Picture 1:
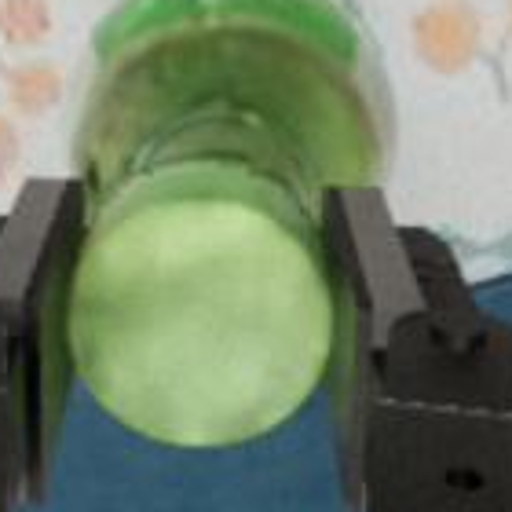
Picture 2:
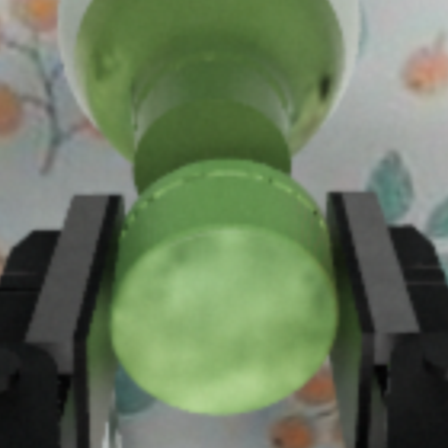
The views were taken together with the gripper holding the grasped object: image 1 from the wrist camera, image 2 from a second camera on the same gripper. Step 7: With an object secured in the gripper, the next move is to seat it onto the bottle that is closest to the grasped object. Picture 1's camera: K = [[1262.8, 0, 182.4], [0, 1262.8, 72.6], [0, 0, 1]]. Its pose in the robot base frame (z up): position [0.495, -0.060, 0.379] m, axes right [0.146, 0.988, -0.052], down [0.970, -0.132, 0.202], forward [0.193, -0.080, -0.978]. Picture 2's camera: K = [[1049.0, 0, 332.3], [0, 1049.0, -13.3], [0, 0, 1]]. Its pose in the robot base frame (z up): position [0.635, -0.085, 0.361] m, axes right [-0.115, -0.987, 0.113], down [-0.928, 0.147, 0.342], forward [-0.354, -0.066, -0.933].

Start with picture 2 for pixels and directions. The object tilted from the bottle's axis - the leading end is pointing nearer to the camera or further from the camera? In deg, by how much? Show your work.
Leading end at [224, 251]
10 mm back along its center line: [225, 294]
If it were straight, that would be at [226, 294]
The difference has a component of 0.0 px further from the camera
At about 6.23 px/mm, that's 0.0 / 6.23 = 0.0 mm
Its tail end leans asin(0.0 / 10) = 0° that way
Answer: 0 degrees
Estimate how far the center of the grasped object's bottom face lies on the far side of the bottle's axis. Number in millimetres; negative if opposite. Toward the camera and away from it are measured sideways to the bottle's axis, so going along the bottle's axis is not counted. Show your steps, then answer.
Picture 2: leading end at [224, 251], bottle at [212, 169]
Picture 1: leading end at [202, 272], bottle at [219, 238]
Let g be the gap along the axis, d the offset away from picture 2's camera, and s the offset to the right in picture 2
s ≈ 1.6 mm
In picture 2 it looks 11.6 mm out along the axis: 0.5 g + 0.87 d - 0.01 s = 11.6
In picture 1 it looks 4.3 mm out along the axis: 0.33 g - 0.94 d + 0.07 s = 4.3
Solving: g = 19.2 mm, d = 2.3 mm
Answer: 2.3
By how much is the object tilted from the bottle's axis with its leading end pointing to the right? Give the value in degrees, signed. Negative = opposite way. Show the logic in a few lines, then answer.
Leading end at [224, 251]
10 mm back along its center line: [225, 294]
If it were straight, that would be at [226, 294]
The difference has a component of 1.0 px to the left
At about 7.47 px/mm, that's 1.0 / 7.47 = 0.1 mm
Its tail end leans asin(0.1 / 10) = 1° that way, so its leading end points to the right
Answer: 1
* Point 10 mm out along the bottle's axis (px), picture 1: [217, 263]
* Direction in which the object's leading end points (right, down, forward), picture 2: [-0.10, -0.34, 0.93]
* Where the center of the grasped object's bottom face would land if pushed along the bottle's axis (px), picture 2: [222, 181]
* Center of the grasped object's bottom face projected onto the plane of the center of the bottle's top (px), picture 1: [207, 222]
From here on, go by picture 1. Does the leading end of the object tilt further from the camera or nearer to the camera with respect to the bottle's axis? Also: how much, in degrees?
0 degrees
